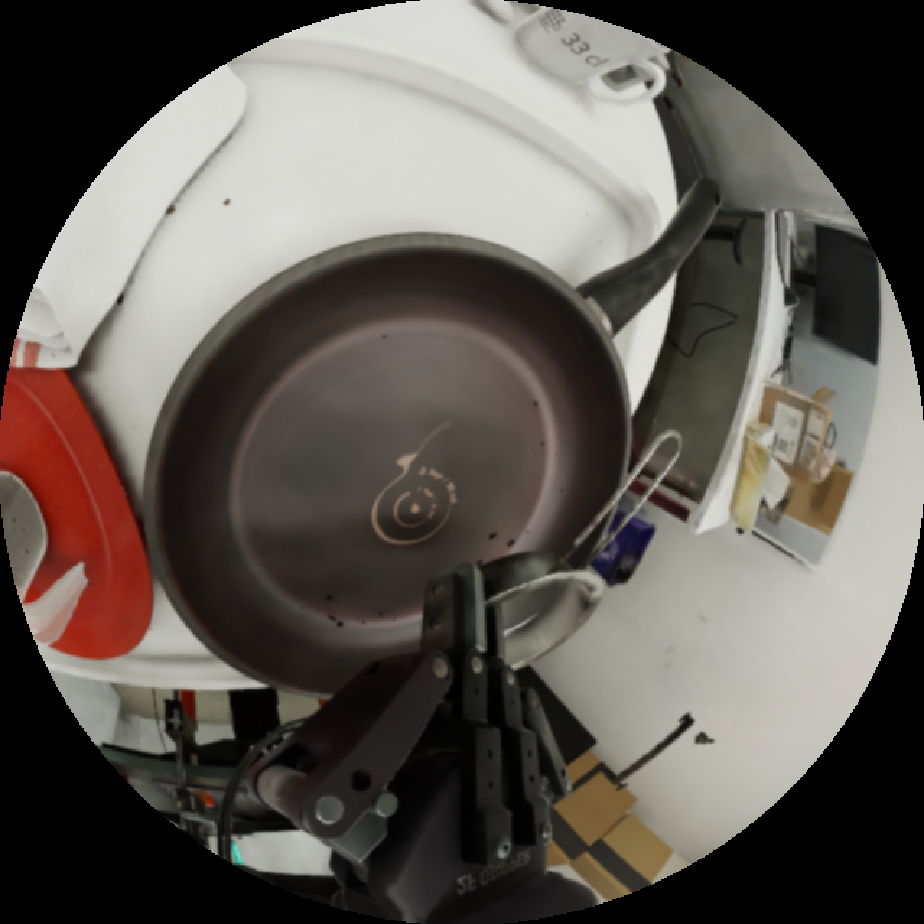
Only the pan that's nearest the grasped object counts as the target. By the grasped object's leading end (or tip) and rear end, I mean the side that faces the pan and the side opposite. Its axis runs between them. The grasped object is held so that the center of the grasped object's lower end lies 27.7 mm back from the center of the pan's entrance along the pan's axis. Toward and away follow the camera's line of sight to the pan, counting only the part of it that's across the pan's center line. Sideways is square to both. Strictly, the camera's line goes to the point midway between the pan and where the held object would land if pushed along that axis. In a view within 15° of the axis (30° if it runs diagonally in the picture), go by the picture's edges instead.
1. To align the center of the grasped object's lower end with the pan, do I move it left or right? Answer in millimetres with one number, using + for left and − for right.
+2.8
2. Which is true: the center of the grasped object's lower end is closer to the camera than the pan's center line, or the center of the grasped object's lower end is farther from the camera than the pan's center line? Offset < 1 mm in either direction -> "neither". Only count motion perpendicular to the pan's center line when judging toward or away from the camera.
Farther
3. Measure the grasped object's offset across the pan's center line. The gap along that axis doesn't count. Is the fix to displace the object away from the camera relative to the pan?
No
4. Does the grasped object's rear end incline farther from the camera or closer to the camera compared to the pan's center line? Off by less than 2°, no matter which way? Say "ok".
ok
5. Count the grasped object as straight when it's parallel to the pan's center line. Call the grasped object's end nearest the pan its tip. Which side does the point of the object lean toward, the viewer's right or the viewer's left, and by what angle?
The viewer's right, 12°
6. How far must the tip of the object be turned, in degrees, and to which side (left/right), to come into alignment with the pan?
12 degrees, left
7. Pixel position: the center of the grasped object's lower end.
(498, 602)
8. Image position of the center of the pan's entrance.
(454, 555)
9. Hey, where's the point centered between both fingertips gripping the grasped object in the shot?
(466, 581)
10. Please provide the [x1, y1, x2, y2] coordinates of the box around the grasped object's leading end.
[426, 549, 564, 640]
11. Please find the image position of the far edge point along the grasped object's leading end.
(517, 625)
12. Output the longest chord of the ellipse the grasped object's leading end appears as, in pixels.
149
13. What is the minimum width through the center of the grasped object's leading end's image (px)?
72
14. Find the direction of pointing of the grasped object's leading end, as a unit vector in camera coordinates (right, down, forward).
[-0.31, -0.50, 0.81]
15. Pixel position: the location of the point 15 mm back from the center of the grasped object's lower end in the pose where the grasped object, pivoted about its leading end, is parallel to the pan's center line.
(514, 620)
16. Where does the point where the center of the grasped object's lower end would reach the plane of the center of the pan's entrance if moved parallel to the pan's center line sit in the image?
(473, 571)
